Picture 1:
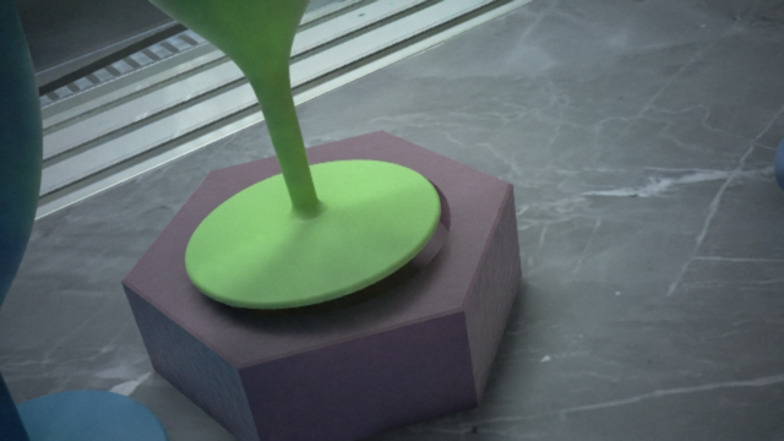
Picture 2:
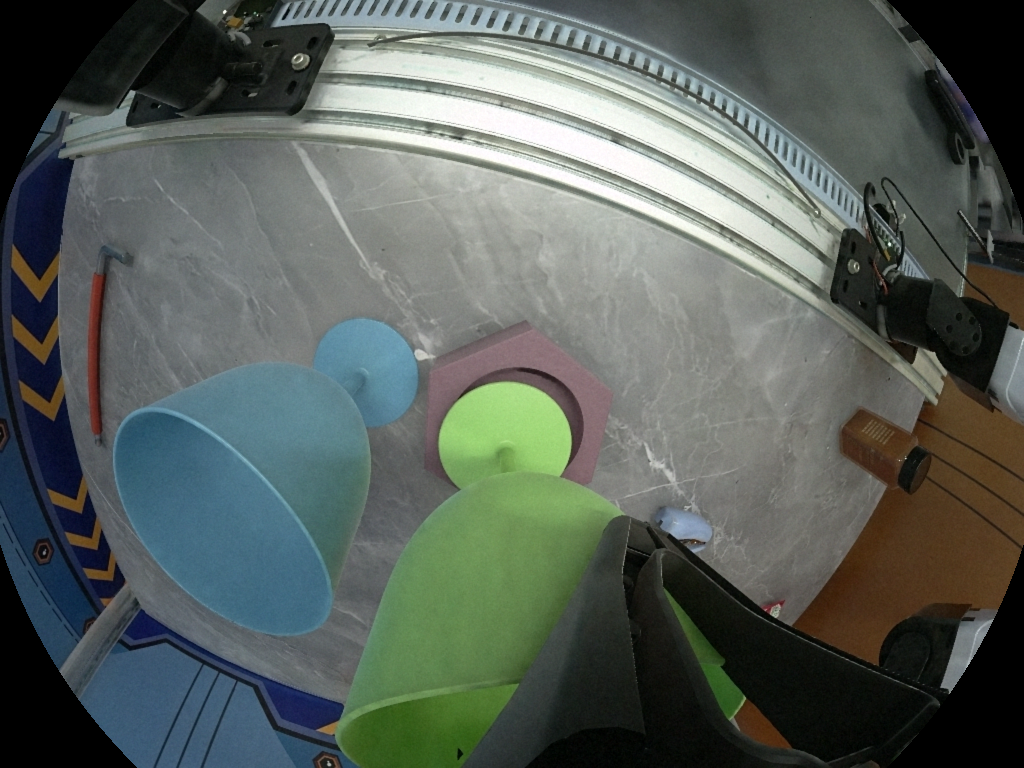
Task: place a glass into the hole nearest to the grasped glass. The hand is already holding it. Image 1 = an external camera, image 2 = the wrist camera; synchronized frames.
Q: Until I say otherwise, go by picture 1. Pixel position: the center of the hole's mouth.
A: [320, 230]

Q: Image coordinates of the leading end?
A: [313, 230]

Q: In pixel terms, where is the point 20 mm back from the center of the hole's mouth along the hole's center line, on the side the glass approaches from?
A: [307, 173]

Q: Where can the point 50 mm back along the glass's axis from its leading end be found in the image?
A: [267, 72]

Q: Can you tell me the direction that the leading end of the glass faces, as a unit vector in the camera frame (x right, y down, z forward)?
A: [0.20, 0.84, 0.51]

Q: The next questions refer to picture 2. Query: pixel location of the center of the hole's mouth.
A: [516, 433]

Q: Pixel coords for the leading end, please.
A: [505, 446]

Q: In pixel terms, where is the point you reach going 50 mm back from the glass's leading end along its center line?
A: [511, 491]

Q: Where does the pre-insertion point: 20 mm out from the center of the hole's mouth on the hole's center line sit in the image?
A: [519, 449]

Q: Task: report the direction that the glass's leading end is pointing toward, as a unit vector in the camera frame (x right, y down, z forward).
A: [-0.07, -0.24, 0.97]

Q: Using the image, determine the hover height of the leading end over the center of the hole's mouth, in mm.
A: 6 mm

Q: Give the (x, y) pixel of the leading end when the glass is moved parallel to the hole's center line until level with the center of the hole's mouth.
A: [504, 441]

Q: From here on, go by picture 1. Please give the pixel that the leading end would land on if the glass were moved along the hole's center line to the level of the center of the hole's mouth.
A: [316, 247]

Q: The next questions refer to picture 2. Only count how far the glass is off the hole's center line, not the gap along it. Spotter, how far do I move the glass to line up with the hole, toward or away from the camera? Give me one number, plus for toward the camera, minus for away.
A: +4 mm

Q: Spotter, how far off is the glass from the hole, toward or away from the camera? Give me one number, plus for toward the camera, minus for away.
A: -4 mm

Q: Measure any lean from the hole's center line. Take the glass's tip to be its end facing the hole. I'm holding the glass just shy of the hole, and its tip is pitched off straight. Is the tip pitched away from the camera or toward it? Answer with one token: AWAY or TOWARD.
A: AWAY

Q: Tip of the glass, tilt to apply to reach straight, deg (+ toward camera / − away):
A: 4°
